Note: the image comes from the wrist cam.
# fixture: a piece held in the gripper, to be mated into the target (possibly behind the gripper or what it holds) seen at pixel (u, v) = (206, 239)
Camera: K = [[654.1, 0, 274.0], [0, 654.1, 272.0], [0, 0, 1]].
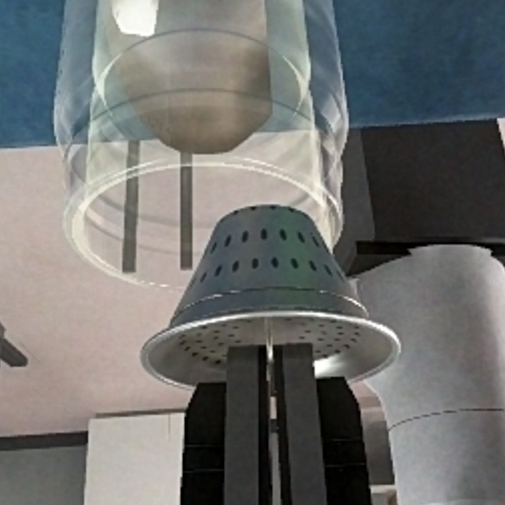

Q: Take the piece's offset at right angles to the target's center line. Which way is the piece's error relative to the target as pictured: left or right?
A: Right

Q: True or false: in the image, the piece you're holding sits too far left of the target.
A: False

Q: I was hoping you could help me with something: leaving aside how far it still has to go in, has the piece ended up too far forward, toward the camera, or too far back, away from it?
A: forward

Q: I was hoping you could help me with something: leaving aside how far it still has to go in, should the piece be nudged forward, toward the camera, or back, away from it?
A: back
